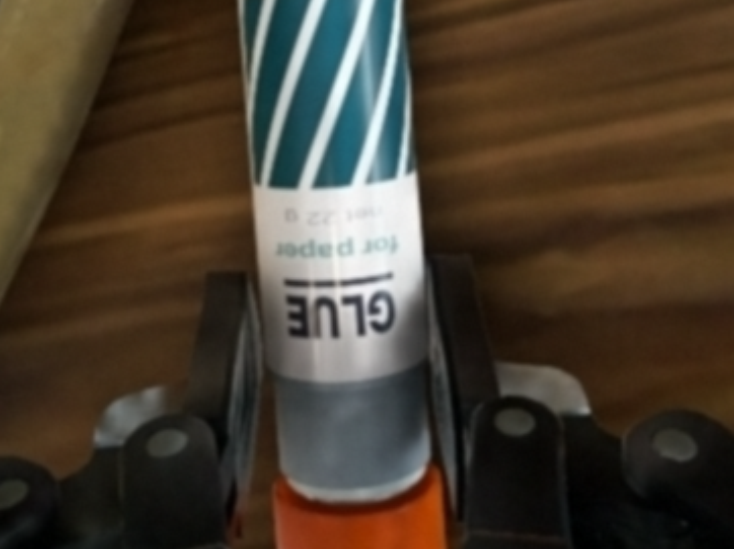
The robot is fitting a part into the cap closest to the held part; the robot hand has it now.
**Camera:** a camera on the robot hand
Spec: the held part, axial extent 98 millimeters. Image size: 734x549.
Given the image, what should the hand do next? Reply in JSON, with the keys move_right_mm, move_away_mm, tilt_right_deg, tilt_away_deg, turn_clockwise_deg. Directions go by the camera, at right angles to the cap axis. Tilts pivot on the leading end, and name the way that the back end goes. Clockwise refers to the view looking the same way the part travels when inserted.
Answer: {"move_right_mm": -0.1, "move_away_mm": 0.0, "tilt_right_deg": 0, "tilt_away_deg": -1, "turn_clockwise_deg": 0}
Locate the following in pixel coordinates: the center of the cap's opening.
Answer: [356, 480]
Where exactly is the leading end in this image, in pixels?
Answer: [356, 477]
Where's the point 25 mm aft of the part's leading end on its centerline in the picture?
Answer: [344, 323]
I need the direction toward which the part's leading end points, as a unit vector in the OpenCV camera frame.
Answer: [0.08, 1.00, -0.01]
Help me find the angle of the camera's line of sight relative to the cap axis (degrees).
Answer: 67
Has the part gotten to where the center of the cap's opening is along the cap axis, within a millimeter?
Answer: Yes
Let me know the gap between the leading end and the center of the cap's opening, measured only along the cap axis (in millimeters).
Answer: 0.4
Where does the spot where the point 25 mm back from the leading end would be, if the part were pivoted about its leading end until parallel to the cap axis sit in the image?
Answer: [344, 323]
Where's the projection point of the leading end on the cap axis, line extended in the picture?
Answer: [356, 477]
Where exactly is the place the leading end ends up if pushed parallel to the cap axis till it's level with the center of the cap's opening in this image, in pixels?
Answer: [356, 480]
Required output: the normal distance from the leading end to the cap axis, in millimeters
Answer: 0.1
